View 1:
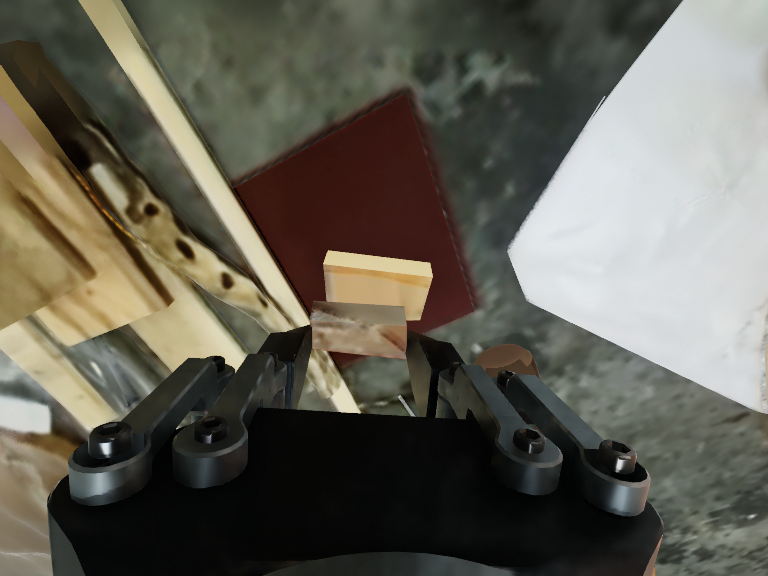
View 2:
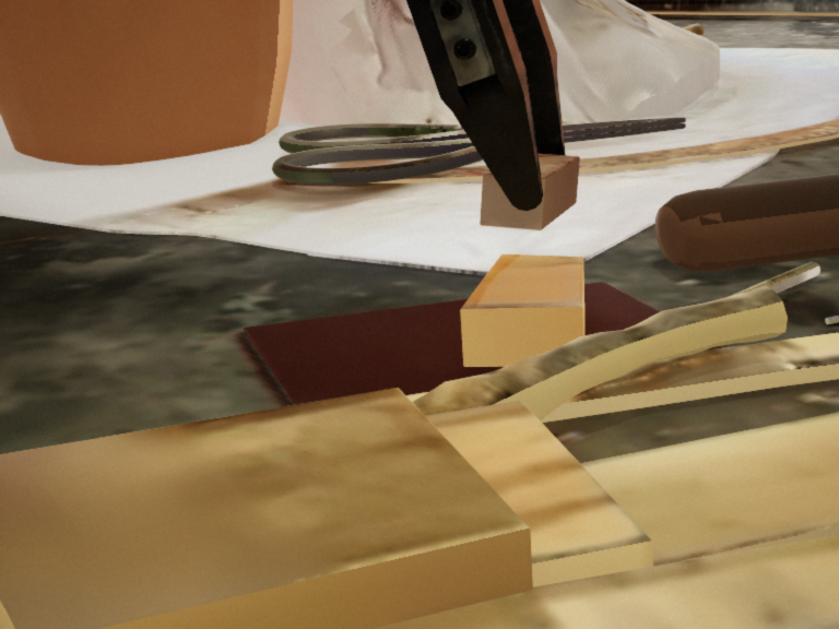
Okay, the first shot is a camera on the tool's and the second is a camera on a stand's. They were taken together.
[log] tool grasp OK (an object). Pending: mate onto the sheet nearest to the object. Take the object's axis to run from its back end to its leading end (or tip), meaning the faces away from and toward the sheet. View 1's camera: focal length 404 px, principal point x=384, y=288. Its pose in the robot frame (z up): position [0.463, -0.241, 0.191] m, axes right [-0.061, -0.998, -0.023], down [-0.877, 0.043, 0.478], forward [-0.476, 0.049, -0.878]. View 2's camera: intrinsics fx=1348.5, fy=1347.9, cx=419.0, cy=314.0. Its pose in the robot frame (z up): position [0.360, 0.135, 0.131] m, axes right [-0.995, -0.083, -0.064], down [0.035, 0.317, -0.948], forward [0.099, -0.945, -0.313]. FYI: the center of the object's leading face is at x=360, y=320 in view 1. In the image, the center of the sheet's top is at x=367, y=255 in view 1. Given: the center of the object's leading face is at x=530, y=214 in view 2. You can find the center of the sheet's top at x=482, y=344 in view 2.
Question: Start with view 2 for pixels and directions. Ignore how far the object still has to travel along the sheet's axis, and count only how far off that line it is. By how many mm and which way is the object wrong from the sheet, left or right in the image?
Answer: 14.8 mm right
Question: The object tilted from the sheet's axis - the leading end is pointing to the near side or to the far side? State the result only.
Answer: Near side
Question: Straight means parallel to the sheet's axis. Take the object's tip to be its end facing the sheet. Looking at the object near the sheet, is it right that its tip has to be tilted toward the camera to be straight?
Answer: No
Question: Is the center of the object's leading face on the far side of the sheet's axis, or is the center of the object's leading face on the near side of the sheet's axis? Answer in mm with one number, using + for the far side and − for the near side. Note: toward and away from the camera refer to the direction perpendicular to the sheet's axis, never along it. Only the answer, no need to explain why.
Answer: -2.5
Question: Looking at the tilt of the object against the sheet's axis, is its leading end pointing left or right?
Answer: Left
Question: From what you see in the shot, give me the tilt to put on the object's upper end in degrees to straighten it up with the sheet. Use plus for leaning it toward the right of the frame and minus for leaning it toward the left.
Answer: -6.3°
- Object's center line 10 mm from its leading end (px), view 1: x=360, y=335
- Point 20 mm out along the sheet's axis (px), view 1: x=364, y=272
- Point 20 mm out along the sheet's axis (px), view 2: x=479, y=276
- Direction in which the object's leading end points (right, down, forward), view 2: [-0.05, 0.96, 0.27]
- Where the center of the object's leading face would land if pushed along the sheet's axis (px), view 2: x=535, y=345
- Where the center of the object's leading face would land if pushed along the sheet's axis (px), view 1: x=365, y=281
